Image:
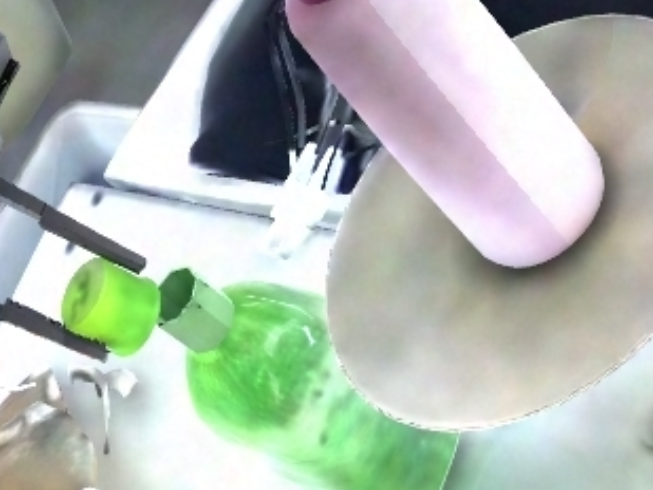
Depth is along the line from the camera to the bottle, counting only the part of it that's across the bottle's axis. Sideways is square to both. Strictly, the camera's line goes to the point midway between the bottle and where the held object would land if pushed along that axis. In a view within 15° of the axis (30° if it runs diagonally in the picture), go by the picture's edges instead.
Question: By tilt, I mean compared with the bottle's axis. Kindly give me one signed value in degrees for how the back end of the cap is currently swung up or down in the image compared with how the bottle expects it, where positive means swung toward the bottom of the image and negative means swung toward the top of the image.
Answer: +4°
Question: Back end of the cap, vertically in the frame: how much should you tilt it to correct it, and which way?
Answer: 4°, up
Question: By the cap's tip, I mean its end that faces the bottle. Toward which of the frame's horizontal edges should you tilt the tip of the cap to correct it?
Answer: Toward the bottom edge
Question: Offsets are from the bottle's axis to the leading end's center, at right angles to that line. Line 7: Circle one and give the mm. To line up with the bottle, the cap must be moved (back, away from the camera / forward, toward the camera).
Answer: Forward, toward the camera, 11.5 mm
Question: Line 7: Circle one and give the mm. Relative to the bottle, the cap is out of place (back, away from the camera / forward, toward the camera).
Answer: Back, away from the camera, 11.5 mm
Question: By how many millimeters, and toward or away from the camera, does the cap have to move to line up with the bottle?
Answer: 11.5 mm toward the camera.
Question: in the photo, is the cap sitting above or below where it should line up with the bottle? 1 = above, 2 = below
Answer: 2
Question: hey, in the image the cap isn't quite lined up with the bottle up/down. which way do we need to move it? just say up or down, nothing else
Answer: up
